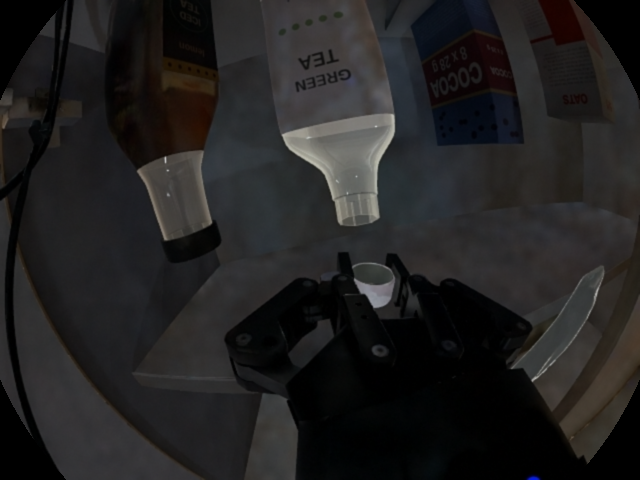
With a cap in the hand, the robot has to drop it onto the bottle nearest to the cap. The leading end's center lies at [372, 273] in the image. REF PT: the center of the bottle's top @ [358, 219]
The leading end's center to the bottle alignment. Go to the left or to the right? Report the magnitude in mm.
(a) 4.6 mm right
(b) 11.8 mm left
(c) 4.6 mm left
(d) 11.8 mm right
c

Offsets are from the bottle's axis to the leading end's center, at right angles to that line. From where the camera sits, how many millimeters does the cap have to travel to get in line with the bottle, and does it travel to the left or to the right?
4.6 mm, to the left
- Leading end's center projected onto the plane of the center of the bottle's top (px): [366, 219]
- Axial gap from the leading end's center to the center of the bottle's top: 35.9 mm
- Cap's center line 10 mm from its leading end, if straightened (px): [373, 286]

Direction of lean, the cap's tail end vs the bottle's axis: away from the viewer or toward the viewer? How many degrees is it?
Away, 1.7°
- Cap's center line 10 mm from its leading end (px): [370, 286]

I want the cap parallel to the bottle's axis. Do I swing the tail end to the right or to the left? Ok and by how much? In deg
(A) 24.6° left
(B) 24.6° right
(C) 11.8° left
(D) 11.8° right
D

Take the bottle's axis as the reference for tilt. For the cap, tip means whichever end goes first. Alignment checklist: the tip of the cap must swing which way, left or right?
left

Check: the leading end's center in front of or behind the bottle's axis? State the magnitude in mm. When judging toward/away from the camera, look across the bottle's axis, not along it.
Unclear from this view: somewhere between 7.0 mm in front and 3.0 mm behind. A closer look or another angle would help.
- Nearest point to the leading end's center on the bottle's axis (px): [364, 273]
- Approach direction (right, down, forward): [-0.17, -0.93, -0.32]
